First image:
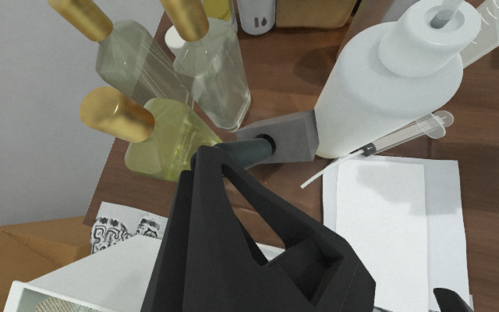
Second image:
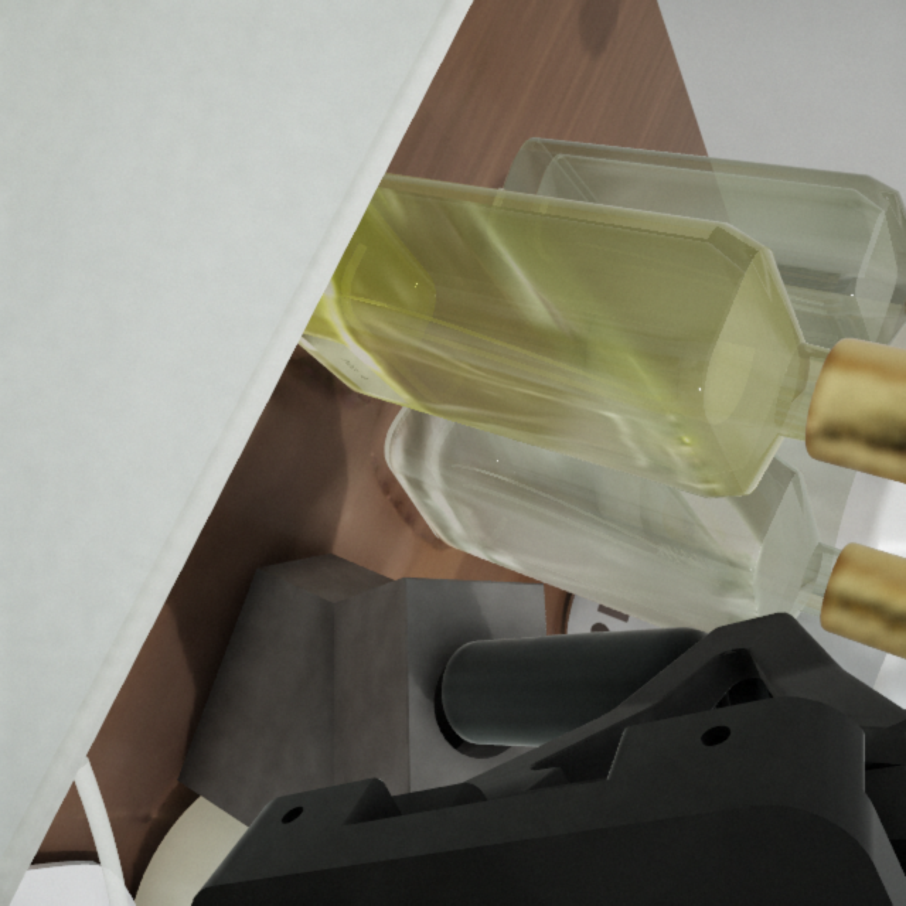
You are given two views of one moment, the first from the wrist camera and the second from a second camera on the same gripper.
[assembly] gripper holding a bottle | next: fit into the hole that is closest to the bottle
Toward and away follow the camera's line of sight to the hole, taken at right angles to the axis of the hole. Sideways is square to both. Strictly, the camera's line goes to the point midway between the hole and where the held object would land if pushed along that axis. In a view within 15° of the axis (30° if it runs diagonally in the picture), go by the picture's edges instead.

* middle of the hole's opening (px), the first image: (264, 146)
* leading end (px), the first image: (261, 149)
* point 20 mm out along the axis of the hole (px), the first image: (255, 153)
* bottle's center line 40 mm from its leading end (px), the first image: (239, 155)
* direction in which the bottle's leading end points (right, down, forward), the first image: [0.49, -0.14, 0.86]
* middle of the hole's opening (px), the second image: (481, 703)
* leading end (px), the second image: (475, 691)
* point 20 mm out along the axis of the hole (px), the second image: (523, 700)
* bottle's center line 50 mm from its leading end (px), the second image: (643, 689)
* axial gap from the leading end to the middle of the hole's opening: 0.26 cm
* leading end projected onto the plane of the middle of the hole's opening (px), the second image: (470, 692)
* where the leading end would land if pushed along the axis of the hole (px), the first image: (262, 149)
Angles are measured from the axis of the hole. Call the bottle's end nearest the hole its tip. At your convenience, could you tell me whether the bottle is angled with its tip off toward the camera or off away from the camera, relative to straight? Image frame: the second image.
Toward
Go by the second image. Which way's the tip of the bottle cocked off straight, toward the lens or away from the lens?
Toward
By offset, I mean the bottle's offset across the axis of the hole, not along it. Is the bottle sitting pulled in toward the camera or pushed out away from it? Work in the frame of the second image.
Pulled in toward the camera, 2.6 mm.
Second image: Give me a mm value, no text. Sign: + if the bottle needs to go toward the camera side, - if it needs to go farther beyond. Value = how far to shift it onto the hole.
-2.6
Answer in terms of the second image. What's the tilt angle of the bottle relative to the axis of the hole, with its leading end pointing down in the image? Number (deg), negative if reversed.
-3
